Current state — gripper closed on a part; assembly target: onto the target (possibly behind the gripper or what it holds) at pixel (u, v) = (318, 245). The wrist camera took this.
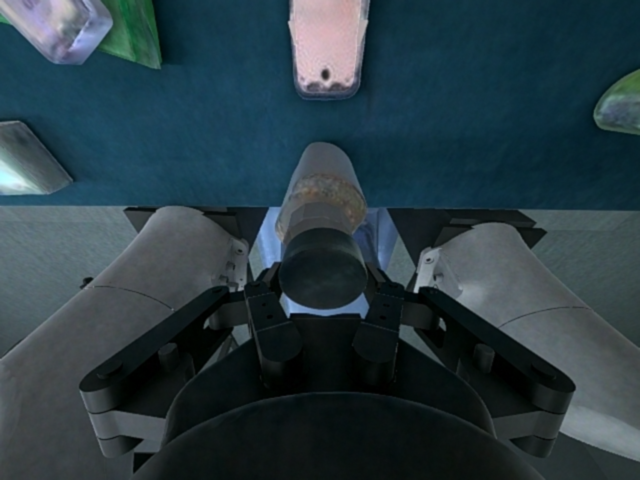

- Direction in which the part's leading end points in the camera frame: [0.01, -0.57, 0.82]
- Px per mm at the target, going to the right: 1.3
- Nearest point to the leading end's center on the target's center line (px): (318, 250)
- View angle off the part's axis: 40°
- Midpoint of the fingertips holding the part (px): (322, 274)

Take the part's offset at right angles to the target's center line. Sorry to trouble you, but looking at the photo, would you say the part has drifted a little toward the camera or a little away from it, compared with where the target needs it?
away

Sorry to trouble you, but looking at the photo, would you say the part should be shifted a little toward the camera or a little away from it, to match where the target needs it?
toward

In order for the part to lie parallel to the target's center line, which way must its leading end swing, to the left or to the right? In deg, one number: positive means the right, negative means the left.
0
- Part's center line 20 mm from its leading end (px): (323, 278)
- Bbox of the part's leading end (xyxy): [284, 227, 361, 286]

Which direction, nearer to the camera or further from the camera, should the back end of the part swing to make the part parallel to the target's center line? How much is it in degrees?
Further, 4°

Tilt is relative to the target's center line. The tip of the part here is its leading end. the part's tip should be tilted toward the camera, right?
yes
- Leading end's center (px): (322, 260)

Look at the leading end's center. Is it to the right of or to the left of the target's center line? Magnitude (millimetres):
Right, 3.6 mm
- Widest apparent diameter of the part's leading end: 77 px
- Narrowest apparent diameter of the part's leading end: 59 px
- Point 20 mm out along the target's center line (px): (317, 263)
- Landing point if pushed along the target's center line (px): (322, 254)
